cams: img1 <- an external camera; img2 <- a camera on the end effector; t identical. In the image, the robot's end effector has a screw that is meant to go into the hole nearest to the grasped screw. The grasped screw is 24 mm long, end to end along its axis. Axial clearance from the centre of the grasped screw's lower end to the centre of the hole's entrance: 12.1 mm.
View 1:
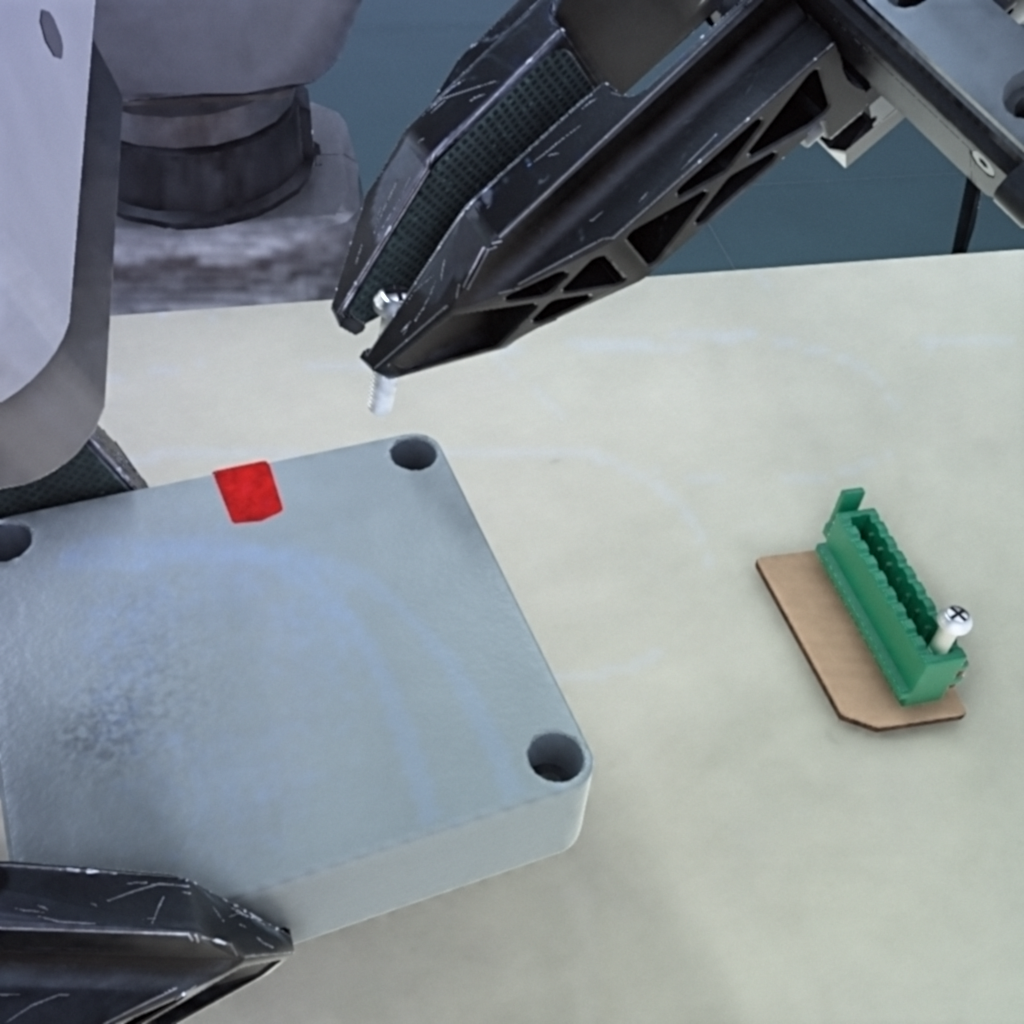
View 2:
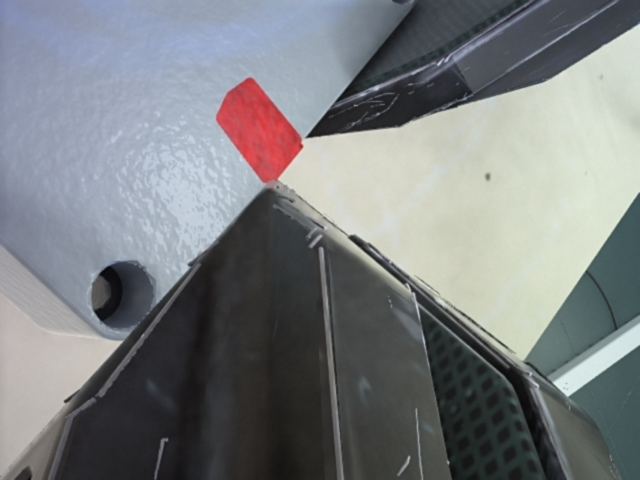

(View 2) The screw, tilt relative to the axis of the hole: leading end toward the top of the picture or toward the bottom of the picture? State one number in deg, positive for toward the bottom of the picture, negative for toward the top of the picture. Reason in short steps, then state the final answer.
Leading end at (210, 259)
10 mm back along its center line: (255, 268)
If it were straight, that would be at (264, 261)
The difference has a component of 8.3 px toward the bottom of the picture
At about 9.92 px/mm, that's 8.3 / 9.92 = 0.8 mm
Its back end leans asin(0.8 / 10) = 5° that way, so its leading end points toward the top of the picture
=> -5
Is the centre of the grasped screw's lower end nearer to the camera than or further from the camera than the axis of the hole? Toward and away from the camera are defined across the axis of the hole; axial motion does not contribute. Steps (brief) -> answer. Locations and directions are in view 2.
View 2: leading end at (210, 259), hole at (124, 295)
View 1: leading end at (379, 409), hole at (413, 453)
Let g be the gap along the axis, d the offset away from view 2's camera, and s the offset downward in view 2
s ≈ -4.8 mm
In view 2 it looks 8.6 mm out along the axis: 0.45 g + 0.89 d + 0.05 s = 8.6
In view 1 it looks 7.1 mm out along the axis: 0.71 g + 0.37 d + 0.6 s = 7.1
Solving: g = 12.1 mm, d = 3.8 mm
=> Further
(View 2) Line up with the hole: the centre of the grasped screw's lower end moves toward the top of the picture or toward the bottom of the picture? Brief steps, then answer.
Leading end at (210, 259), hole at (124, 295)
Gap along the axis ≈ 12.1 mm
Pushed straight in, it lands at (156, 258)
Its miss has a component of 39.6 px toward the top of the picture
Scale that way ≈ 8.25 px/mm
Offset = 39.6 / 8.25 = 4.8 mm
=> Down
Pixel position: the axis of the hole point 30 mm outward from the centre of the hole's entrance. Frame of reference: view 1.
(416, 316)
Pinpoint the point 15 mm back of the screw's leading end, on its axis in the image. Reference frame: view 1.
(390, 338)
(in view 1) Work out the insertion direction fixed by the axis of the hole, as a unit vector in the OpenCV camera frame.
[-0.07, 0.67, 0.73]
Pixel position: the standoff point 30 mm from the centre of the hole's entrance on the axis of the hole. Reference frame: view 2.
(279, 312)
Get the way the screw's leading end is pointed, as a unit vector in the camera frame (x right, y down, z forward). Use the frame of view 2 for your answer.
[-0.57, -0.07, 0.82]
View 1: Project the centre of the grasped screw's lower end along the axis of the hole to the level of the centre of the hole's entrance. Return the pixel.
(380, 460)
